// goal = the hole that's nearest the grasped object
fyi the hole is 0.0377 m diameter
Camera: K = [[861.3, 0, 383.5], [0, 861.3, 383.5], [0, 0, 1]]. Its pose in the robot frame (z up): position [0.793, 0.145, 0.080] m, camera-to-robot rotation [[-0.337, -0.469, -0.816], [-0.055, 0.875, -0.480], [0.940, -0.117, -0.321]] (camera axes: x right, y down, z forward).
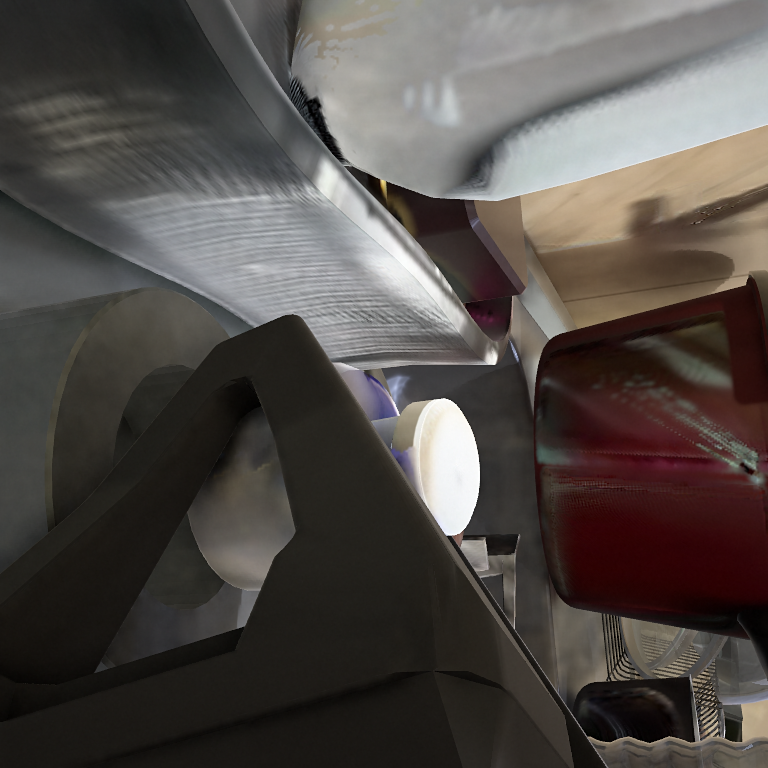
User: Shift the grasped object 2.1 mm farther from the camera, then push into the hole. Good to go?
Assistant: Not yet. That move goes the wrong way. Tilt the grasped object's back end 10 degrees farther from the camera, pivoting on its leading end. Shift the grasped object 2.1 mm closer to the camera. Then slide it straight in.
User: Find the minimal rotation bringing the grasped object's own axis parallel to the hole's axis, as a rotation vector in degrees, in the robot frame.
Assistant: [5, -9, 0]
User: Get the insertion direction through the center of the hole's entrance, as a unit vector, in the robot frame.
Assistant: [0.00, 0.00, -1.00]
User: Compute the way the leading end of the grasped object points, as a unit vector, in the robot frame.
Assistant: [-0.15, -0.09, -0.98]
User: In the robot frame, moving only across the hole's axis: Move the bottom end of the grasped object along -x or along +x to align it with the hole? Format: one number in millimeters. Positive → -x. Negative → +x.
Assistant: -2.1
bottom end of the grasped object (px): (256, 481)
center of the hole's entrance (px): (187, 484)
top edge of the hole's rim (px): (179, 364)
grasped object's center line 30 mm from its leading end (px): (431, 470)
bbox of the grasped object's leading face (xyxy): [184, 376, 314, 590]
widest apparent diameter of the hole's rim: 245 px
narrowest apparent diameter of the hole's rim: 132 px
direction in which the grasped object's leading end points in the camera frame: [-0.87, 0.11, 0.48]
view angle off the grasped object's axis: 52 degrees
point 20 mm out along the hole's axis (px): (304, 473)
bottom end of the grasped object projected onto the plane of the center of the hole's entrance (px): (195, 487)
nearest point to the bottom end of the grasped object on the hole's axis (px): (249, 478)
